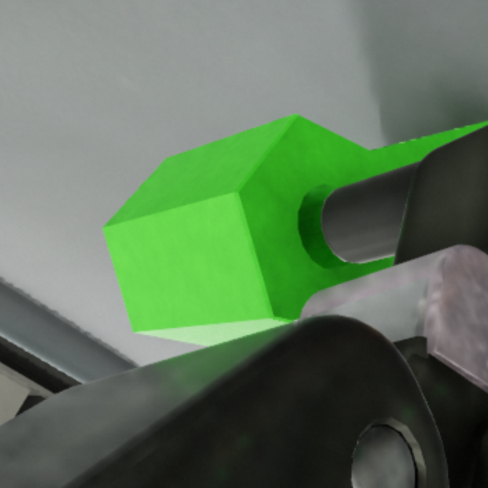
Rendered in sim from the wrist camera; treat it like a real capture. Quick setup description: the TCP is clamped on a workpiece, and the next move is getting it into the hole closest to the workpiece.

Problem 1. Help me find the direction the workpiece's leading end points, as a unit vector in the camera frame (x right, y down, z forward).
[-0.74, 0.24, 0.63]
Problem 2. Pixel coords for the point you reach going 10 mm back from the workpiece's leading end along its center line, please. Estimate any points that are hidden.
[392, 213]
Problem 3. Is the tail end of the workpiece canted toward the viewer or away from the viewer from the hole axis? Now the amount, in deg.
toward, 1°
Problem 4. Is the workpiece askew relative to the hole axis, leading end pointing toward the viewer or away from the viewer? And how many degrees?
away, 1°
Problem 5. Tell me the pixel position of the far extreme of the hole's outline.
[358, 221]
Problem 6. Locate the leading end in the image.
[344, 226]
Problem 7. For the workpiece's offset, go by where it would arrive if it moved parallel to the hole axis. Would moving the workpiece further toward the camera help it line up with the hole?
No
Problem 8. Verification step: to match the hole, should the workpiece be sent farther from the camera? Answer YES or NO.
YES
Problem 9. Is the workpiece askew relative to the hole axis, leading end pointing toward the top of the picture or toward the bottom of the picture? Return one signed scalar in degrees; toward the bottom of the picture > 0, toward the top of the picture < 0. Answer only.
3
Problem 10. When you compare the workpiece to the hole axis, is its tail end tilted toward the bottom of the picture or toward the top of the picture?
up
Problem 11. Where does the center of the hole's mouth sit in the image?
[329, 226]
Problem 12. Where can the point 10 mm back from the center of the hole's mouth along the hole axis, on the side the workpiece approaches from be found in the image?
[375, 217]
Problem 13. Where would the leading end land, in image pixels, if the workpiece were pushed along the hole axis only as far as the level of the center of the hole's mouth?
[312, 233]
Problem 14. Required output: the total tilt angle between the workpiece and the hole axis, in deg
4°
